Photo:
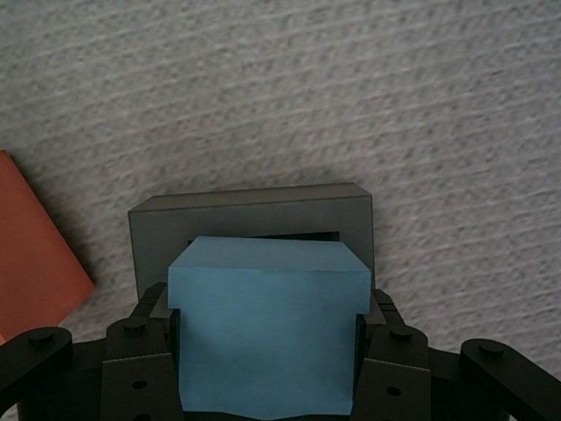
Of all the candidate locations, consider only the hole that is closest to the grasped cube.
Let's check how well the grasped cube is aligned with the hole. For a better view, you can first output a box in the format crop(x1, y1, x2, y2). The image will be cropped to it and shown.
crop(100, 161, 360, 421)
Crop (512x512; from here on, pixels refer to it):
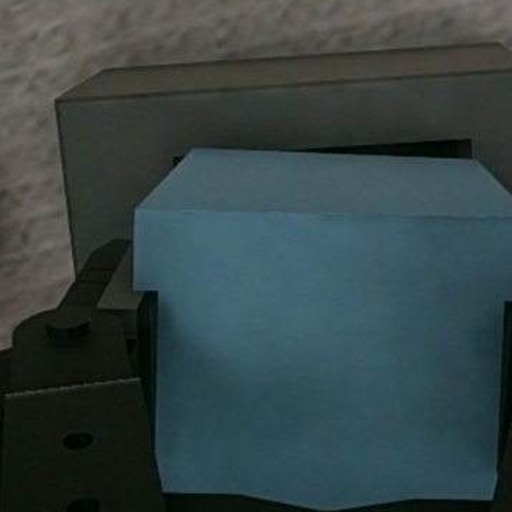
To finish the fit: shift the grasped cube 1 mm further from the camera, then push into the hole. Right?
Not yet. Tilt the grasped cube's tail end 5° further from the camera, pivoting on its leading end. Roll it 6° anticlockwise, as seen from its tail end. Then make that move, and guide it straight in.
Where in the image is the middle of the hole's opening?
(332, 290)
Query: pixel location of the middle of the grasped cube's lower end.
(330, 293)
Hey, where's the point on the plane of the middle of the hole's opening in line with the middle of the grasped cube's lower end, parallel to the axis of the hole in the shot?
(330, 284)
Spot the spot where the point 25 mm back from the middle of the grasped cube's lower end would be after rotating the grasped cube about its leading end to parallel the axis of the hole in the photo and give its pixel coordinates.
(330, 352)
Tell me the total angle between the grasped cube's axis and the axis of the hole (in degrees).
5
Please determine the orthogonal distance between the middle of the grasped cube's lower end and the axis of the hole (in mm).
1
